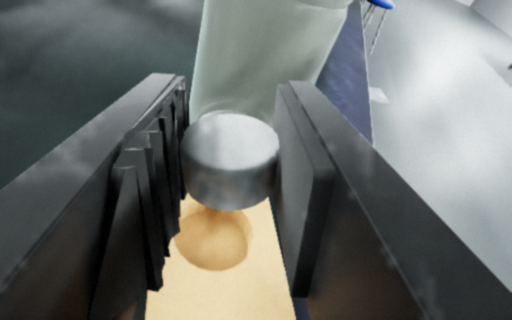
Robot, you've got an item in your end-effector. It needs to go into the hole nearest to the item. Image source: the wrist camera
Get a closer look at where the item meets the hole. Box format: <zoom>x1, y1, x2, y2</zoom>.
<zoom>60, 30, 350, 320</zoom>
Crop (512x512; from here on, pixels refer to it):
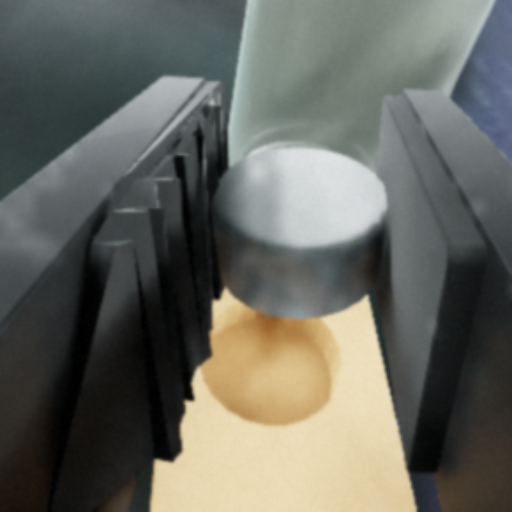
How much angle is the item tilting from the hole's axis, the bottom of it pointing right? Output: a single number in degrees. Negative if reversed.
13
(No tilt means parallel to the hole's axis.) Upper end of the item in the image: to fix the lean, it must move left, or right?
right
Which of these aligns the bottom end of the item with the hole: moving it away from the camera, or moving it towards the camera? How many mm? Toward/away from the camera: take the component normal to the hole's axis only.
4.6 mm away
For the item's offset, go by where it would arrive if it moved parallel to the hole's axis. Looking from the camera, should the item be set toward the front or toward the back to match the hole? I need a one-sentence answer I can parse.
It should be set toward the back.
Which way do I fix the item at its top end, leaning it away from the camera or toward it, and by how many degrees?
Toward the camera, 4°
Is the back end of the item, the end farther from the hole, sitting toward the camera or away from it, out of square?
Away from it
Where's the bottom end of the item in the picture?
(300, 263)
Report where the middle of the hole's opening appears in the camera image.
(273, 355)
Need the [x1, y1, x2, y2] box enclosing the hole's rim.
[199, 297, 342, 425]
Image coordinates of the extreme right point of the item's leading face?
(379, 276)
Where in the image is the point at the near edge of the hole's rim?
(250, 421)
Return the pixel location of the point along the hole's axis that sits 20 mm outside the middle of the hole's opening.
(293, 297)
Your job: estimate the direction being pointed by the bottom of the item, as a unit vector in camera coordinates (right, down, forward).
[-0.07, 0.78, 0.62]
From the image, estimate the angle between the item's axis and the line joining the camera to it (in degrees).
48
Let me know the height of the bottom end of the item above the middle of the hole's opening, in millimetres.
34.3
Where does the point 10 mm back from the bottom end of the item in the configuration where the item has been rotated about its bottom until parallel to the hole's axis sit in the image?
(315, 218)
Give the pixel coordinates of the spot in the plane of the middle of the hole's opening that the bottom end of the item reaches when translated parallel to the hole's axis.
(262, 372)
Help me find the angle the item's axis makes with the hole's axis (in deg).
14
